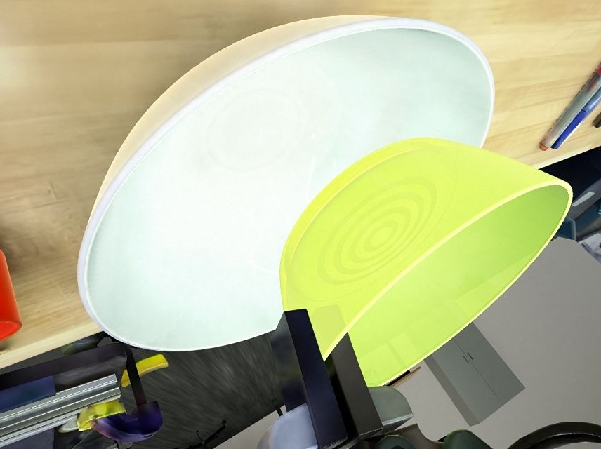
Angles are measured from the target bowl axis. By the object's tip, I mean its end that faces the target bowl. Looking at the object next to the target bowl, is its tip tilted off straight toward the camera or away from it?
Its tip is tilted off away from the camera.
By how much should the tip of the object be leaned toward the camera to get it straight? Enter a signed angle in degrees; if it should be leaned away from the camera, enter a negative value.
4.5°
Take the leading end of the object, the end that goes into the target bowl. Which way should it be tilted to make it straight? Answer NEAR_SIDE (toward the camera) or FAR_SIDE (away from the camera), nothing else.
NEAR_SIDE
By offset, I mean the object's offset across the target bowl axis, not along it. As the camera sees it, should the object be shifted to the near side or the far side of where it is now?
the near side
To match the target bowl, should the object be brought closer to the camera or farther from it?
Closer
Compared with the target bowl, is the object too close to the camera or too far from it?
Too far
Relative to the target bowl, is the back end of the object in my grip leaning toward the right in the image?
Yes
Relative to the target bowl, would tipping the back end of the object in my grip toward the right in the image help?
No
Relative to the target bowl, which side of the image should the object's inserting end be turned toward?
Right
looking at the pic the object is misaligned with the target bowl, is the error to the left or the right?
to the right
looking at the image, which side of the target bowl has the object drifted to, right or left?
right
